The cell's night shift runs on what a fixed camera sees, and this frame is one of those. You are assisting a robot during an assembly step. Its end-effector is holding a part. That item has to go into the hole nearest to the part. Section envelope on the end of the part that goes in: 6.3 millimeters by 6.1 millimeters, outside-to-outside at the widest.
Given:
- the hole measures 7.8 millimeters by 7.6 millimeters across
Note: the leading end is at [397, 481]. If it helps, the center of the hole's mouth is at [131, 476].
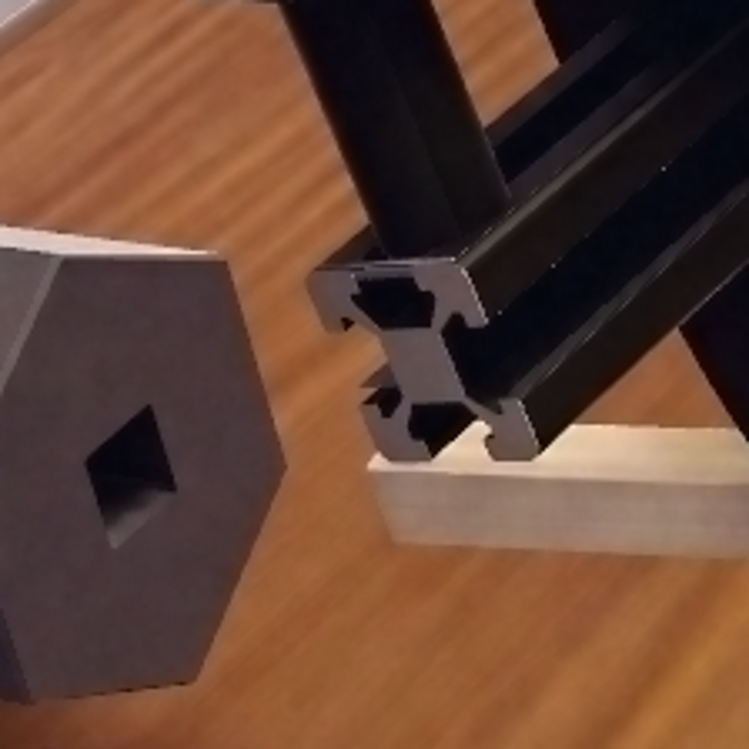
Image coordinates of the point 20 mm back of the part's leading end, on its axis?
[635, 486]
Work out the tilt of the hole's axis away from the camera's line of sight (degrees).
50 degrees
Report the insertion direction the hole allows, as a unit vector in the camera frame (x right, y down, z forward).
[-0.82, -0.15, 0.56]
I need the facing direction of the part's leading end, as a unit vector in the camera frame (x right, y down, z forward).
[-0.78, -0.04, 0.63]
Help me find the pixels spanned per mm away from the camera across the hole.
9.1
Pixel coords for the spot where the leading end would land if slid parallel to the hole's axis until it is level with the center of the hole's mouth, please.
[115, 435]
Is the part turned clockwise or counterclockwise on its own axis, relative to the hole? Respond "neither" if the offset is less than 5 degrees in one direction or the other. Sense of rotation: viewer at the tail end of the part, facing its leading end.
neither
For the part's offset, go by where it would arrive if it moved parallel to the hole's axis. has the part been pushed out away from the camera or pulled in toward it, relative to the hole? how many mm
pulled in toward the camera, 2.4 mm
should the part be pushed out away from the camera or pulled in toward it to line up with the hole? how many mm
pushed out away from the camera, 2.4 mm
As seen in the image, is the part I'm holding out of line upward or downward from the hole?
upward
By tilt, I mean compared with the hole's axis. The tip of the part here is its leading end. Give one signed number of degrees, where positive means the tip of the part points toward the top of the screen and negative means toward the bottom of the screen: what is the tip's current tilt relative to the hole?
-6
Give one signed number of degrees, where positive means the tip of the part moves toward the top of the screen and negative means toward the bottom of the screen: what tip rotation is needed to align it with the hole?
6
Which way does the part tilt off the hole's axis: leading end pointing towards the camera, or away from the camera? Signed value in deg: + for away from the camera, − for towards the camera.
5
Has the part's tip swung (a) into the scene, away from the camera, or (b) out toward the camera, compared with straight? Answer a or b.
a
